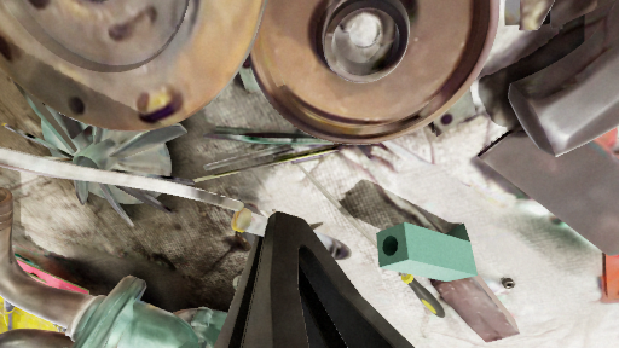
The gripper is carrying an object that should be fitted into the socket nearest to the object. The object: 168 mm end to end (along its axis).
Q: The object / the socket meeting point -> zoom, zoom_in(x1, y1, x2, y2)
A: zoom_in(290, 160, 460, 330)
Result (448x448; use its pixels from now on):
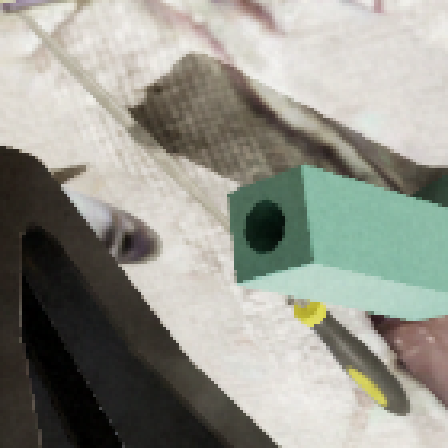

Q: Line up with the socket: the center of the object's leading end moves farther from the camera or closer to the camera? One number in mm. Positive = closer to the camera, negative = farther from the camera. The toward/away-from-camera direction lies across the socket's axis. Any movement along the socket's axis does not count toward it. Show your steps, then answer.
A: Leading end at (155, 248), socket at (264, 226)
Gap along the axis ≈ 34.9 mm
Pushed straight in, it lands at (304, 280)
Its miss has a component of 49.5 px closer to the camera
Scale that way ≈ 4.08 px/mm
Offset = 49.5 / 4.08 = 12.1 mm
Final answer: -12.1
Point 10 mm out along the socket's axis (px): (226, 217)
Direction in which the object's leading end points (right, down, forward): [0.76, 0.34, 0.56]
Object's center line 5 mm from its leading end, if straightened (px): (130, 243)
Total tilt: 6 deg
